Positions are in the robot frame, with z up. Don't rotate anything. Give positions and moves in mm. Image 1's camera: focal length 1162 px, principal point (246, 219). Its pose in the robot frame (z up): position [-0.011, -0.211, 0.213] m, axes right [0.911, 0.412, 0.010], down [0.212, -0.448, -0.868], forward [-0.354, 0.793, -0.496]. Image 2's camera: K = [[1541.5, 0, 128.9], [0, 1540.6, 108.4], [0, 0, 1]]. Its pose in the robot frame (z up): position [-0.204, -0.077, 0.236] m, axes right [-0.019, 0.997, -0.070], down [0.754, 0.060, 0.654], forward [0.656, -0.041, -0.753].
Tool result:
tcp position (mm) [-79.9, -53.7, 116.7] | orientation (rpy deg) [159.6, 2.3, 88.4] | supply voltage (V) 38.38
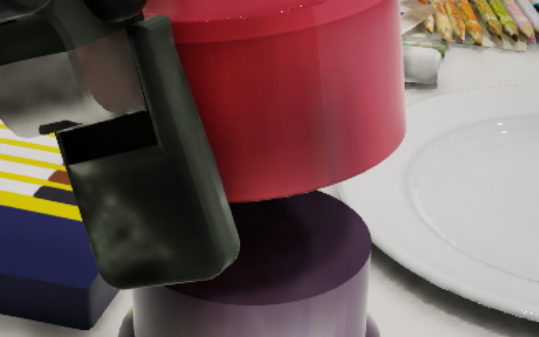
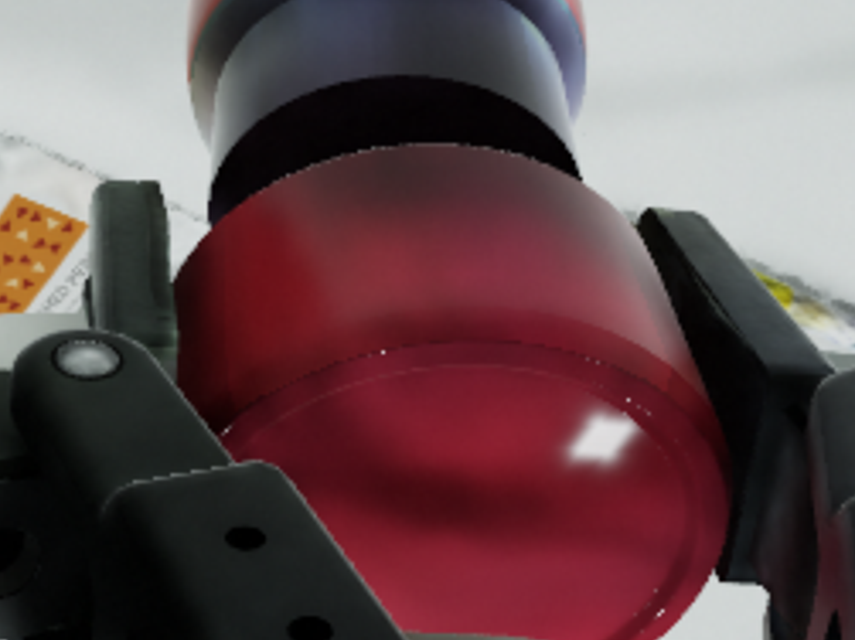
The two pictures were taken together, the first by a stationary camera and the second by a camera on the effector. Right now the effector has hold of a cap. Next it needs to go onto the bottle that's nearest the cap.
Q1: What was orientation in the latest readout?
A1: [159.6, 2.3, 88.4]

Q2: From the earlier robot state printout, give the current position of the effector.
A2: [-79.9, -53.7, 116.7]

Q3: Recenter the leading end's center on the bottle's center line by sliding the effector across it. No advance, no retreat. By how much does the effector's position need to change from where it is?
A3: [0.1, 0.0, 0.0]

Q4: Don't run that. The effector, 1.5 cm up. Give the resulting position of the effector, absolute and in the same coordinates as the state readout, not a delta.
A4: [-79.9, -53.7, 131.7]
